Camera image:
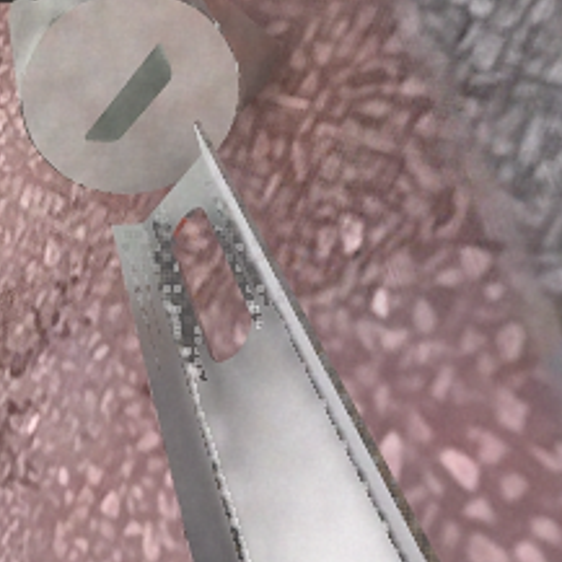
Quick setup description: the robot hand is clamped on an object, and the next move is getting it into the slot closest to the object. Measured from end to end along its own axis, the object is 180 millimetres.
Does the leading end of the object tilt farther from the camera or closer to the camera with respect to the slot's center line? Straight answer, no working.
Farther
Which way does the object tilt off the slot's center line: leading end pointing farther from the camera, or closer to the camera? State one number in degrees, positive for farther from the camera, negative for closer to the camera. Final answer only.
6
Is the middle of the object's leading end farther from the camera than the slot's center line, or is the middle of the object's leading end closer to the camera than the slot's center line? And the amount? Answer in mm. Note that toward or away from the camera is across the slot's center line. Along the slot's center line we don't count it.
Closer, 0.4 mm
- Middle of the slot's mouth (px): (133, 100)
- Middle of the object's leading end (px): (164, 183)
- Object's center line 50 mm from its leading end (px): (244, 388)
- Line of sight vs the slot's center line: 27°
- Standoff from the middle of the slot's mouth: 29.4 mm
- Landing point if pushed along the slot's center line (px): (133, 98)
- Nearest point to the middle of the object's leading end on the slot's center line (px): (164, 186)
